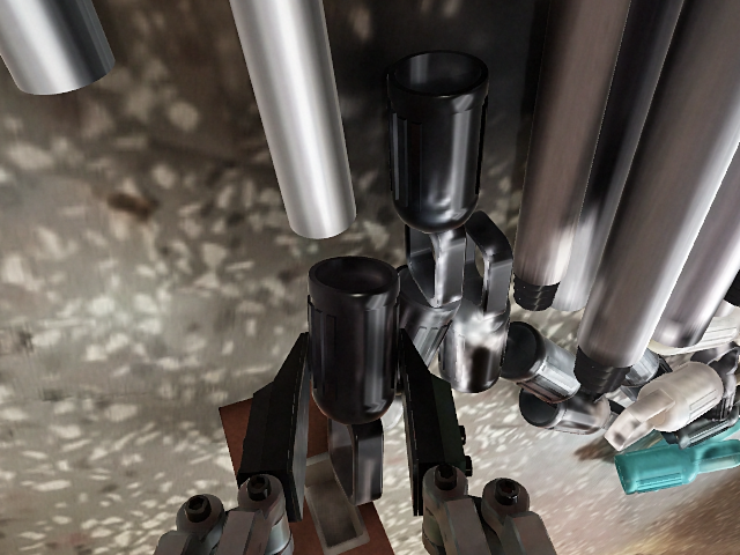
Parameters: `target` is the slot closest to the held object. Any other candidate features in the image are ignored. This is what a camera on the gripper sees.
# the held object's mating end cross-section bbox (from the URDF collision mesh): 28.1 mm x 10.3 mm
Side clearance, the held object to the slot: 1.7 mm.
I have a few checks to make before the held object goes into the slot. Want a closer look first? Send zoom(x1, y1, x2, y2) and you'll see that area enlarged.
zoom(180, 155, 580, 555)
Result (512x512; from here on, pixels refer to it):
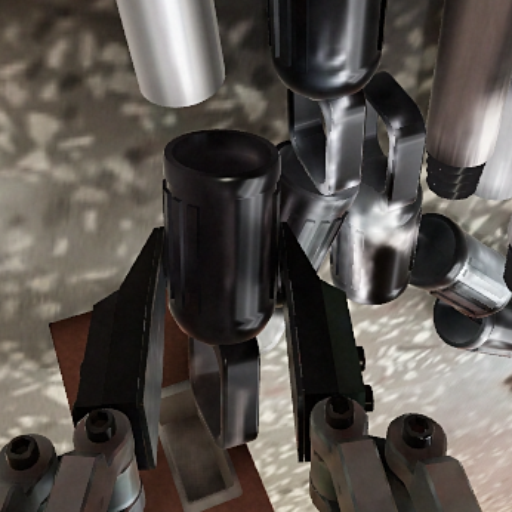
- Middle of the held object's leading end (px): [222, 421]
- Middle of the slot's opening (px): [192, 441]
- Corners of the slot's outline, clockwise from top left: [152, 401], [197, 386], [235, 485], [187, 503]
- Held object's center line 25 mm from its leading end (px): [224, 349]
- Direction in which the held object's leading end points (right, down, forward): [-0.04, 0.91, 0.42]
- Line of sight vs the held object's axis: 46°
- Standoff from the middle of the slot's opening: 4.8 mm
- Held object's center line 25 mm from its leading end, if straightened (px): [222, 373]
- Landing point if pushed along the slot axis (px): [222, 429]
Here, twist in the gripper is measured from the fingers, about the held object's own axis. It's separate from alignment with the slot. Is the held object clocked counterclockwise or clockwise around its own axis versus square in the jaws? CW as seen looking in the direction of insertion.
Counterclockwise
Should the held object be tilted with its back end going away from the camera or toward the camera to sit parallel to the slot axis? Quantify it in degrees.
18° toward
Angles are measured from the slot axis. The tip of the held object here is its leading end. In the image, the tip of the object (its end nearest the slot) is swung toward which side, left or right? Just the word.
left
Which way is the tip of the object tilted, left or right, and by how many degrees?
Left, 2 degrees
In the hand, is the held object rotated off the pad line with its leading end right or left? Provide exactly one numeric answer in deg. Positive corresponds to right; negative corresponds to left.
-5
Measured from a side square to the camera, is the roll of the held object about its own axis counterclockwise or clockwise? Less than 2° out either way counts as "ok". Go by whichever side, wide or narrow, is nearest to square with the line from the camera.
Counterclockwise
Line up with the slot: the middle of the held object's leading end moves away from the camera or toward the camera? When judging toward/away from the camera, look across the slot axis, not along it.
Toward
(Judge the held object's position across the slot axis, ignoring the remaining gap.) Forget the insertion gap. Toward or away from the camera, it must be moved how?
Toward the camera
